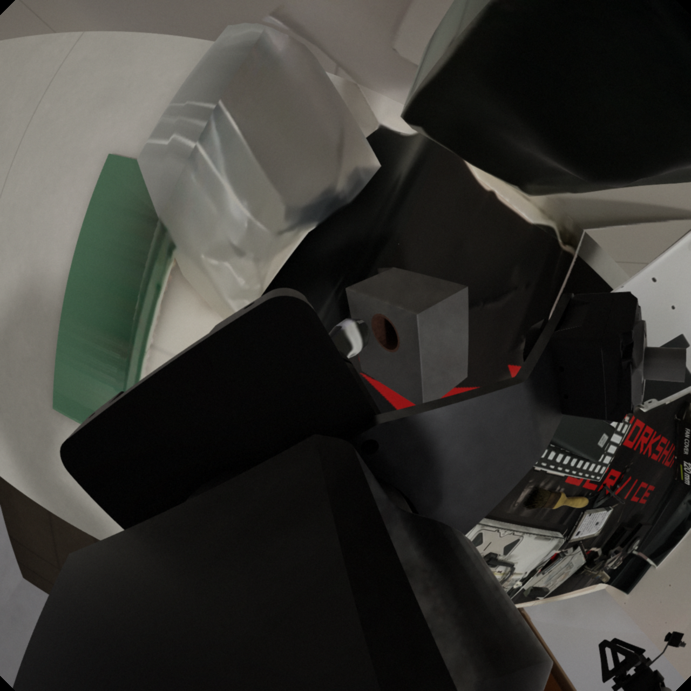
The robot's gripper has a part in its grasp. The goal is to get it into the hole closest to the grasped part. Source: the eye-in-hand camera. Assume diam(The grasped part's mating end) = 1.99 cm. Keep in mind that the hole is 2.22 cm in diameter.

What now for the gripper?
Tilt the part's tail end 9° up in the image and 6° away from the camera, pivoting on its leading end. Shift the part 9.1 mm down in the image. Then push it straight in.
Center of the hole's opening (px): (385,333)
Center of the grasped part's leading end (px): (361,328)
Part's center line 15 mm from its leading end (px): (343,342)
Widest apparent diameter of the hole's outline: 37 px
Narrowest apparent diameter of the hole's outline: 20 px
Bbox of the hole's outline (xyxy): [373, 316, 397, 350]
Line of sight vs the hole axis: 58°
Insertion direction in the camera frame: [0.80, -0.43, 0.42]
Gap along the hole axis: 12.5 mm
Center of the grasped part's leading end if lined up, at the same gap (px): (369,342)
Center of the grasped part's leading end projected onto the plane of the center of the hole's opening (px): (377,320)
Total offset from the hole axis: 9.1 mm
